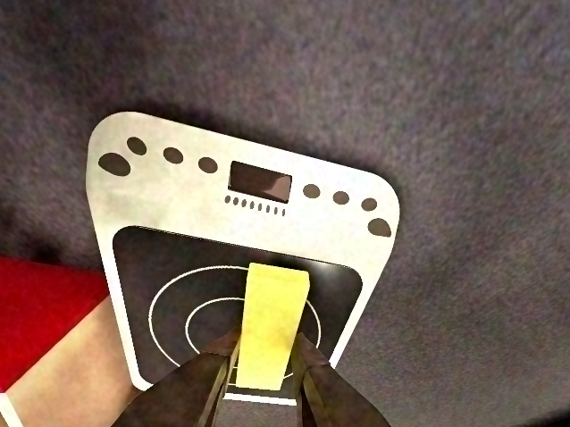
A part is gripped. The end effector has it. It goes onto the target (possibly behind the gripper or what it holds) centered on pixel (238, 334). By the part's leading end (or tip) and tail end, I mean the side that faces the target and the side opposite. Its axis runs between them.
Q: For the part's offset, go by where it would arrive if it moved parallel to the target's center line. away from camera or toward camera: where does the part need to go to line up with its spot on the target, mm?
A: away from camera, 22 mm

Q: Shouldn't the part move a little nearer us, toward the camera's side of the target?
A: No

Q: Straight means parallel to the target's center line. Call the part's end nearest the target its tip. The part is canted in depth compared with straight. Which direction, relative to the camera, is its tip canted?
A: Toward the camera

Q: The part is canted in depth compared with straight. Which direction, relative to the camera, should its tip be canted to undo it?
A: Away from the camera

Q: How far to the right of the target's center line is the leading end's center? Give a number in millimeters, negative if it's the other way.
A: 16

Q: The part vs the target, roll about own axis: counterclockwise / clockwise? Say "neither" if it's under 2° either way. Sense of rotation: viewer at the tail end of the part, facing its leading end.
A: neither
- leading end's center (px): (267, 328)
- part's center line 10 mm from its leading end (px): (266, 342)
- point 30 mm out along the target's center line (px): (230, 373)
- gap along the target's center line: 15 mm
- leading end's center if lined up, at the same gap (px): (234, 352)
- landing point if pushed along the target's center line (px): (269, 311)
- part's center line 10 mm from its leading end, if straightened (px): (266, 342)
